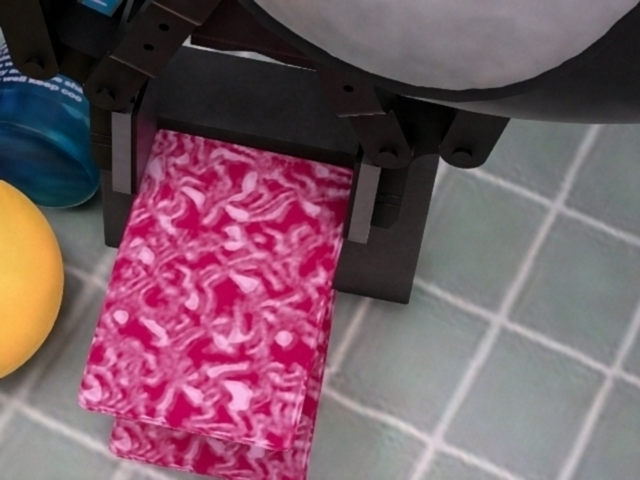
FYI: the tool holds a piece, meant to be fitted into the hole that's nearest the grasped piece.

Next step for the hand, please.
Move the piece 8.7 mm right and 5.1 mm away from the camera. Then push it straight in.

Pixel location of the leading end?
(257, 148)

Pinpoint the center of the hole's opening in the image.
(287, 156)

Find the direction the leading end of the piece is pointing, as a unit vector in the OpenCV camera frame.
[0.20, -0.84, 0.50]

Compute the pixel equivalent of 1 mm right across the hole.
3.6

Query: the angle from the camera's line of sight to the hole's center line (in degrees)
56

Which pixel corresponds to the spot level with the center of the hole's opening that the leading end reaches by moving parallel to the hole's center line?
(259, 138)

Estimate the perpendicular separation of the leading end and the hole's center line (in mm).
10.1
